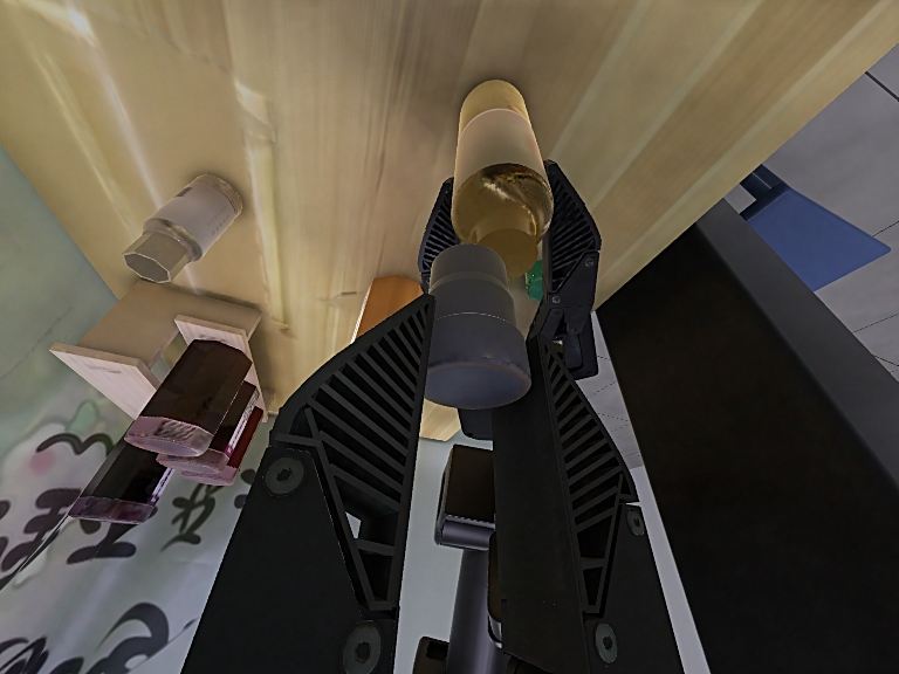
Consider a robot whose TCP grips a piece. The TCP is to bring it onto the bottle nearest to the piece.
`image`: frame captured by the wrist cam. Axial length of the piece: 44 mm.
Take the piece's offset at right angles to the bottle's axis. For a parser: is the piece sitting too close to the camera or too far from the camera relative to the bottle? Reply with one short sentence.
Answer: It is too close to the camera.
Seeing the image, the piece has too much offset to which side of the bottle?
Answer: The left
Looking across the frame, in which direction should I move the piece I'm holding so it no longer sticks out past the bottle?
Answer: To the right.
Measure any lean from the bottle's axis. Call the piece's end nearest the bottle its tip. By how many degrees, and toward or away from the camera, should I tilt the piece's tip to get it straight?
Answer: 3.8 degrees, away from the camera.
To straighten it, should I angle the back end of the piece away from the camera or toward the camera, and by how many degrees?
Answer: Toward the camera, 3.8 degrees
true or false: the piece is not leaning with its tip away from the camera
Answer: true
